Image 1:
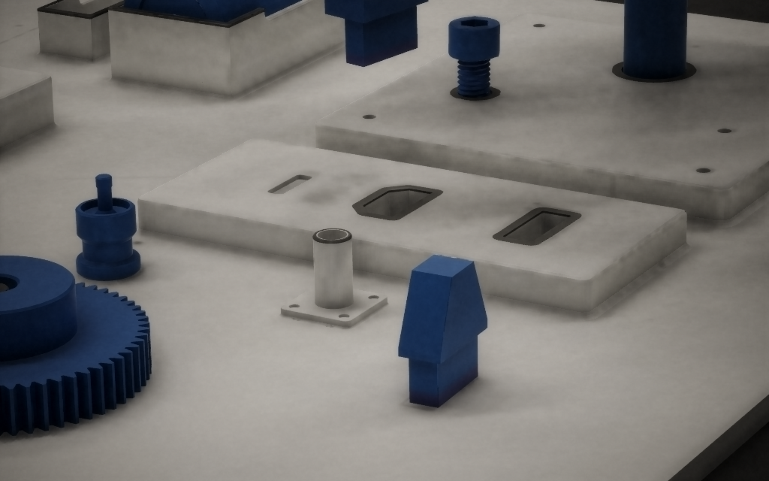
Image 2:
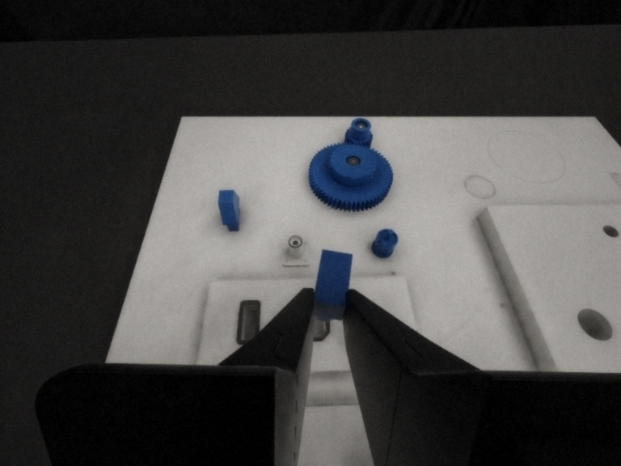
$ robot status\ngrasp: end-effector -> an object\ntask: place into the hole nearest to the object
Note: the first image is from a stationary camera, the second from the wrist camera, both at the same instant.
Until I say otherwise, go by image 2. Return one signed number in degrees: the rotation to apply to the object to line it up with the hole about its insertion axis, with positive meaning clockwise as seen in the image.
-14

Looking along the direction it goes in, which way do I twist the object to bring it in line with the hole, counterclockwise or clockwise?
Twist it 14° counterclockwise.

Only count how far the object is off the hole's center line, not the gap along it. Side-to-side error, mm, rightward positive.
4.4 mm

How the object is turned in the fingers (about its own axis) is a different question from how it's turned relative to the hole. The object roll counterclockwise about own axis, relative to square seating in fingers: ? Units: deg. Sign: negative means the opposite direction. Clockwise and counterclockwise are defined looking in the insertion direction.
-10

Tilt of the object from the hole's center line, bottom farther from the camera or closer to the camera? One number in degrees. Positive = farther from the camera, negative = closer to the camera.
-1

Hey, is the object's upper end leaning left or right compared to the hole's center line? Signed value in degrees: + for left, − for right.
1
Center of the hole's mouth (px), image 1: (394, 201)
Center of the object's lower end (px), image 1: (378, 54)
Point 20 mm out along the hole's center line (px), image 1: (392, 117)
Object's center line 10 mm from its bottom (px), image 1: (377, 12)
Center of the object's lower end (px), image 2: (328, 301)
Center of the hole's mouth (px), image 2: (316, 319)
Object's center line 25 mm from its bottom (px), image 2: (333, 279)
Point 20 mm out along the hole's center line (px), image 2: (318, 308)
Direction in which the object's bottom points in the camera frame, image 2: [-0.01, 0.54, 0.84]
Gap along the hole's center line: 33.8 mm
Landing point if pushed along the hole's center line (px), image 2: (324, 321)
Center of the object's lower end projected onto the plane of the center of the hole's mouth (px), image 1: (381, 196)
